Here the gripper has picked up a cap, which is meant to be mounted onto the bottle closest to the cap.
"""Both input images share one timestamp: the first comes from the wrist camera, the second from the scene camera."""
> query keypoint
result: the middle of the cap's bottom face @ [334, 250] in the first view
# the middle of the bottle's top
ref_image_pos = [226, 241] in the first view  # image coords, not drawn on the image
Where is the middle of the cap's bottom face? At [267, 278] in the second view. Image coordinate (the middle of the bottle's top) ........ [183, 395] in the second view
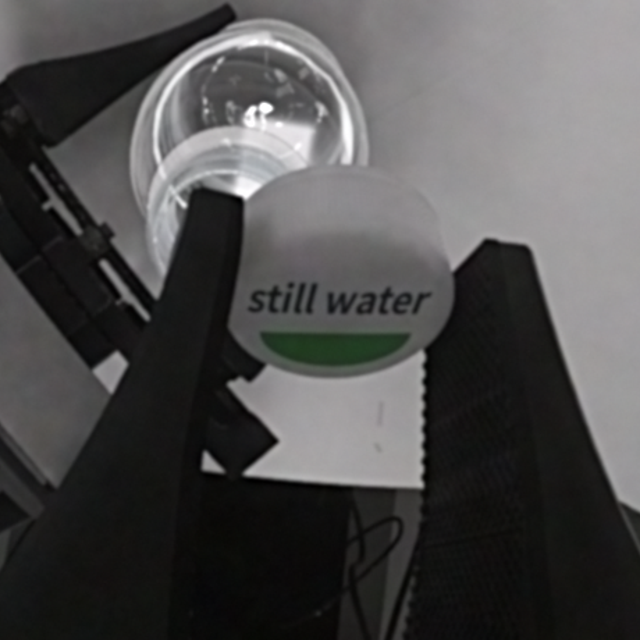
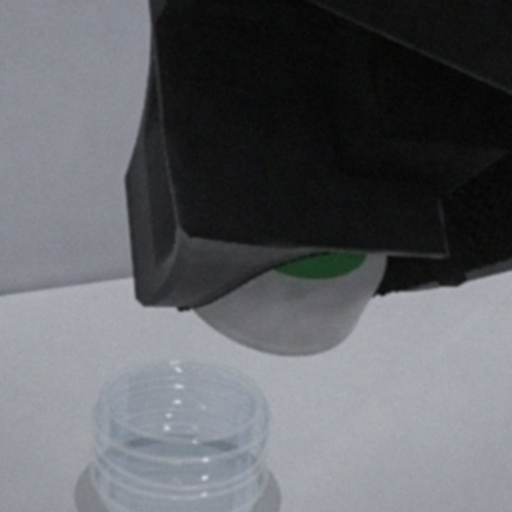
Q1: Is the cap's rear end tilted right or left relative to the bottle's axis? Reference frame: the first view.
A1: right

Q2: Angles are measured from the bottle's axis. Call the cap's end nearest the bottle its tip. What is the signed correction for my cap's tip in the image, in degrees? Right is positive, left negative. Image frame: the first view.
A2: 2.3°

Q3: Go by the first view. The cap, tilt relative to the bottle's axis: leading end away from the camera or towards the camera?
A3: towards

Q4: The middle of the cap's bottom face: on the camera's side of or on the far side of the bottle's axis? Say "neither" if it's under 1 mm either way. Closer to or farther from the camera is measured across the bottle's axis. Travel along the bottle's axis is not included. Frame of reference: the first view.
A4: camera's side

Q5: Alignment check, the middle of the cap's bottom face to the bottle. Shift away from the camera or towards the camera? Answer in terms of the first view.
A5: away

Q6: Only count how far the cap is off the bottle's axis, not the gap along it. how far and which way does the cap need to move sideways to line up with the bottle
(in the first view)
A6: 16.3 mm left

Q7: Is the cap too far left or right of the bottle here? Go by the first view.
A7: right
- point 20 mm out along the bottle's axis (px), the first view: [215, 282]
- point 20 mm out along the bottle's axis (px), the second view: [189, 272]
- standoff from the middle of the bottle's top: 14.8 mm
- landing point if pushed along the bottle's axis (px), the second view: [260, 361]
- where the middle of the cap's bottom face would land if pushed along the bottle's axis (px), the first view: [329, 222]
